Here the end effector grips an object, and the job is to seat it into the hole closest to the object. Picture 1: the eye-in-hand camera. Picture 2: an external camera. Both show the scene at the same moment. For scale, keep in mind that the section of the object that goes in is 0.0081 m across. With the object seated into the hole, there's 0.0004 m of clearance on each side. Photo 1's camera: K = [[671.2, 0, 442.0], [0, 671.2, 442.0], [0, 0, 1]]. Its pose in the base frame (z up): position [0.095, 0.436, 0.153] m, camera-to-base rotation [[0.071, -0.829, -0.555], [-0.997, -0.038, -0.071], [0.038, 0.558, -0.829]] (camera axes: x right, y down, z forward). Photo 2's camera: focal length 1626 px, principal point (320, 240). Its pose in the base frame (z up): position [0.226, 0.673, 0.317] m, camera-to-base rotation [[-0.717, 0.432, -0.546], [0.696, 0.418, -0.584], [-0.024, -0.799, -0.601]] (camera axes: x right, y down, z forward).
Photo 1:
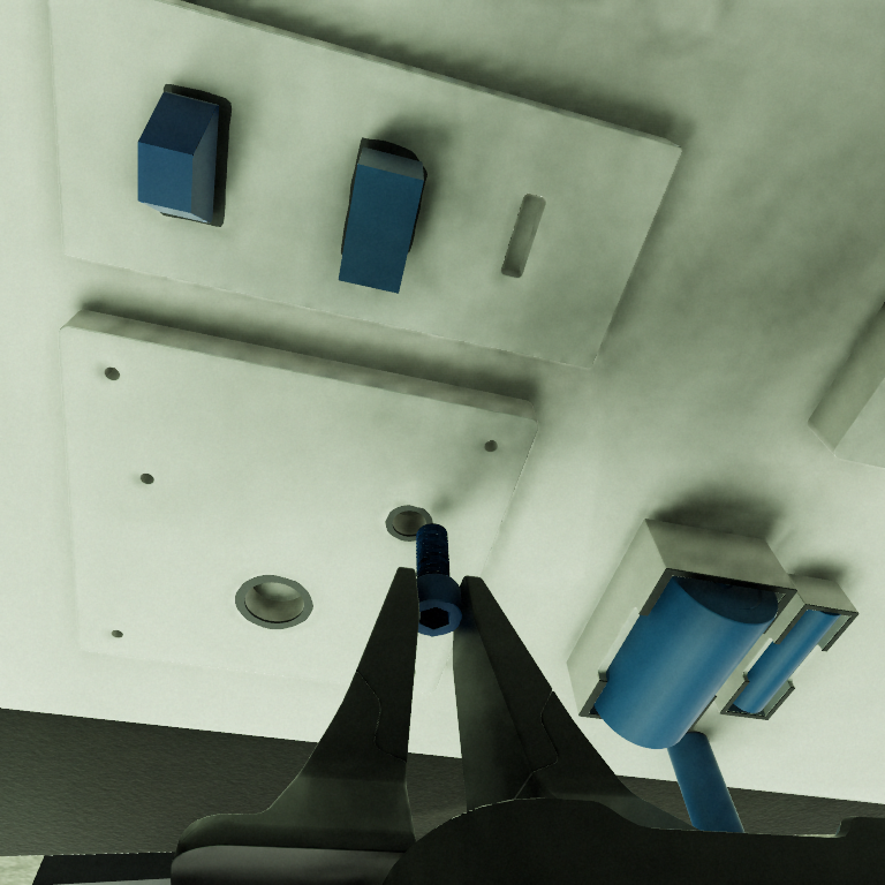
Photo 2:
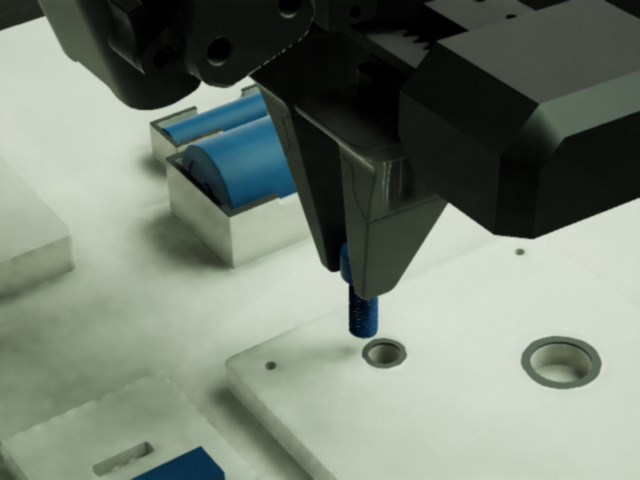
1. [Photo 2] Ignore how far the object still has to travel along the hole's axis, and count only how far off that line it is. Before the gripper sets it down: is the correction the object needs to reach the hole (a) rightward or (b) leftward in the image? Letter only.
a
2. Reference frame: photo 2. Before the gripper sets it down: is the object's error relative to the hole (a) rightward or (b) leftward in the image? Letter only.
b
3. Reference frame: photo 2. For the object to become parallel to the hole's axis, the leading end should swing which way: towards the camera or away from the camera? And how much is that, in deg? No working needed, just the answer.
away, 0.5°
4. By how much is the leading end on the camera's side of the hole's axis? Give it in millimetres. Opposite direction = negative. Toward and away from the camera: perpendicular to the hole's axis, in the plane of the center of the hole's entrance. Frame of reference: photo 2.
-2
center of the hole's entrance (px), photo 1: (409, 523)
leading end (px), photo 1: (431, 533)
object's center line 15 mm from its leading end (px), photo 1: (433, 576)
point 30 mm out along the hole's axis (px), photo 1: (408, 609)
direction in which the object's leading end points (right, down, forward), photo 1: [-0.04, -0.57, 0.82]
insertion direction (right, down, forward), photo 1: [-0.04, -0.56, 0.83]
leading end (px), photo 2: (363, 330)
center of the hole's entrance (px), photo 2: (384, 353)
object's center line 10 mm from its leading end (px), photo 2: (363, 302)
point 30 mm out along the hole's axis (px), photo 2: (384, 269)
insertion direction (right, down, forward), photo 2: [0.02, 0.80, 0.60]
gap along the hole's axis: 7 mm
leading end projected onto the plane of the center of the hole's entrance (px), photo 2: (363, 347)
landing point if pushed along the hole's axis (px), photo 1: (431, 517)
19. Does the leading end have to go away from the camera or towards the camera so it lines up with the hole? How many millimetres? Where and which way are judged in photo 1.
away, 2 mm
